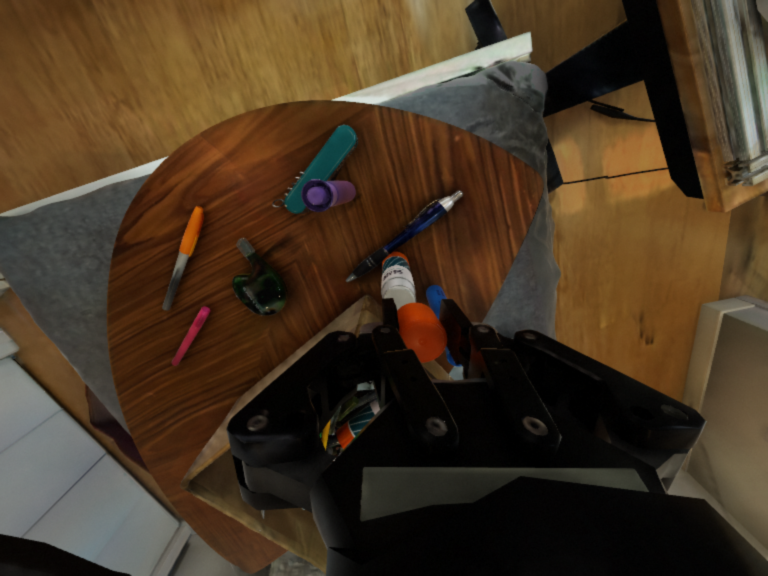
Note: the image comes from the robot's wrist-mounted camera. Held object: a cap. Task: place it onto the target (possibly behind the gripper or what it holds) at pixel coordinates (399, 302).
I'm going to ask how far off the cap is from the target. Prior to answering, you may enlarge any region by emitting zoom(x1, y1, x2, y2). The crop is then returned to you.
zoom(340, 260, 450, 370)
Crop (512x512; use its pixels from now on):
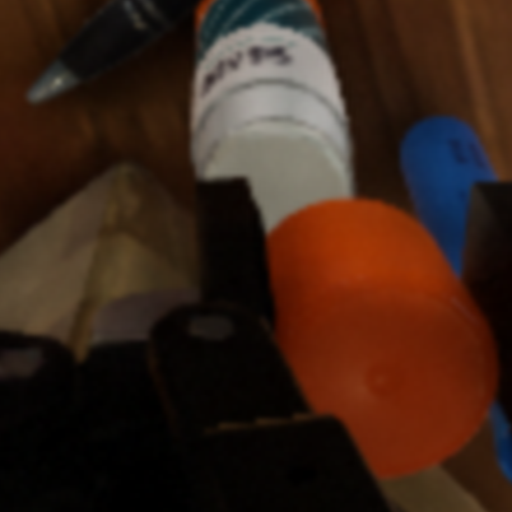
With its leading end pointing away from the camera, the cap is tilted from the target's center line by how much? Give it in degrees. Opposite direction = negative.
+4
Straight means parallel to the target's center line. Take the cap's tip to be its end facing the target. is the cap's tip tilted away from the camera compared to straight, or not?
yes
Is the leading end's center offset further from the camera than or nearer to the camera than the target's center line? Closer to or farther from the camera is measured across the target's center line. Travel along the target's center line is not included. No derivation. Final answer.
Further
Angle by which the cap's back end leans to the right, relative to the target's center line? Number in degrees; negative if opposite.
+5
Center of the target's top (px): (277, 197)
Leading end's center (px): (345, 293)
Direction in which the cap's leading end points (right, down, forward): [-0.05, -0.28, 0.96]
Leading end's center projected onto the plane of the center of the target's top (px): (330, 203)
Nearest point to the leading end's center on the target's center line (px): (284, 286)
